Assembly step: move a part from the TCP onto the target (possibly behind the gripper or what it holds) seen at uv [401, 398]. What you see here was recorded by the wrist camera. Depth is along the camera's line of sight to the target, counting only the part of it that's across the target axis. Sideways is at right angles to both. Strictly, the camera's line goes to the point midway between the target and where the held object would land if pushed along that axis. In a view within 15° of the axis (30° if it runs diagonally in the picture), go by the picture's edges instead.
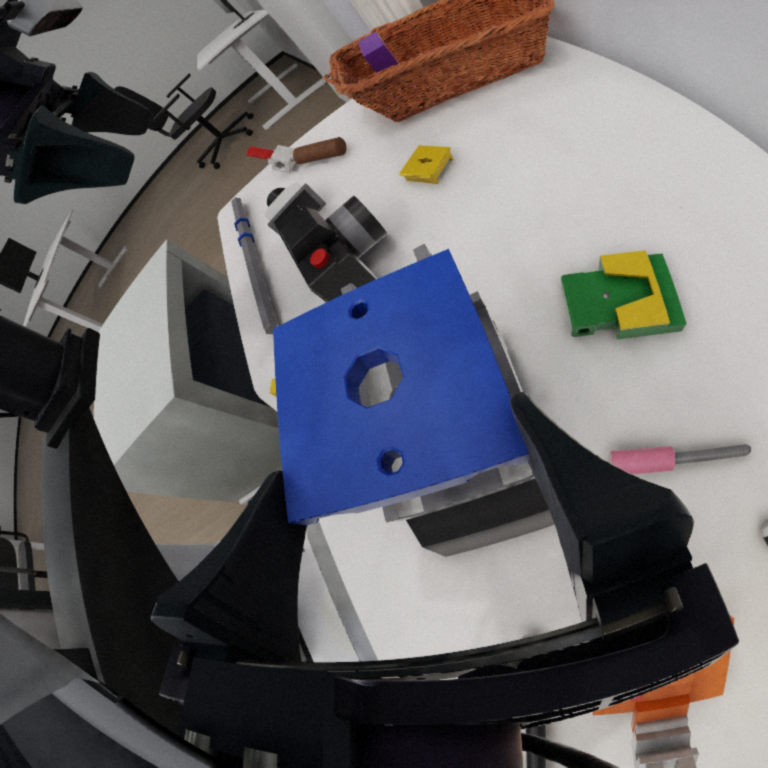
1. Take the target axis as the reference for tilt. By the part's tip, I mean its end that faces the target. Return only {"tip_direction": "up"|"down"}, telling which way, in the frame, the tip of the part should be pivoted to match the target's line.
{"tip_direction": "up"}
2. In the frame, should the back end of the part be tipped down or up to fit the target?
down
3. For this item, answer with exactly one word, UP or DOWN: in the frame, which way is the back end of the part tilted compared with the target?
UP
